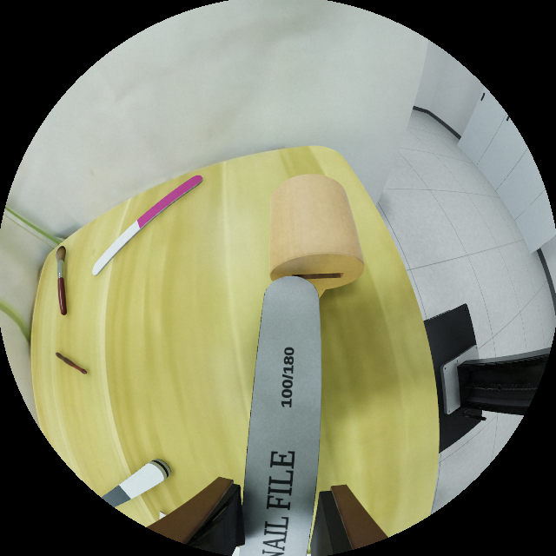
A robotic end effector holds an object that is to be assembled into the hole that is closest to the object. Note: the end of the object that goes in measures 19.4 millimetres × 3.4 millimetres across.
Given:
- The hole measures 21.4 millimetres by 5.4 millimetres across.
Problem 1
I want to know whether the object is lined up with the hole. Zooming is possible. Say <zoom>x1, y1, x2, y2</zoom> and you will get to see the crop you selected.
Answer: <zoom>160, 210, 420, 470</zoom>
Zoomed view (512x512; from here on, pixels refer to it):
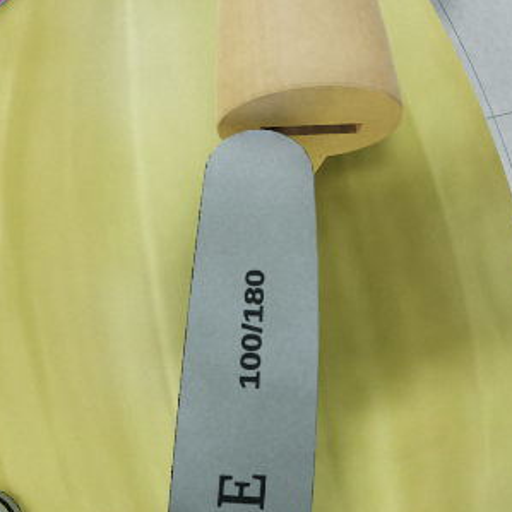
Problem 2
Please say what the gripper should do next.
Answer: Tilt the object's tail end 16° away from the camera, pivoting on its leading end. Move the object 10.2 mm right and 5.7 mm away from the camera. Then guide it straight in.
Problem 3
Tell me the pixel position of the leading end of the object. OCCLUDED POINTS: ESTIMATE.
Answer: (260, 134)
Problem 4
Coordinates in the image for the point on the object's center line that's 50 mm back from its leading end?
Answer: (247, 418)
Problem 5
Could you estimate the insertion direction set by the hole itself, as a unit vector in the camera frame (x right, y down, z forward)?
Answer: [-0.01, -0.93, 0.37]
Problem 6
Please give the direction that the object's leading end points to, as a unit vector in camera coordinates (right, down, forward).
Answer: [0.07, -0.79, 0.61]
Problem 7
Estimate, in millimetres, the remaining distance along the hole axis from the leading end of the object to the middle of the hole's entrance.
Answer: 2.4 mm
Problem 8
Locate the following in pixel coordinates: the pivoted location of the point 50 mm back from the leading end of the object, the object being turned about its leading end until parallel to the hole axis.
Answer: (266, 401)
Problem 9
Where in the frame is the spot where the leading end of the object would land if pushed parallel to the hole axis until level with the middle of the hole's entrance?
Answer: (259, 122)
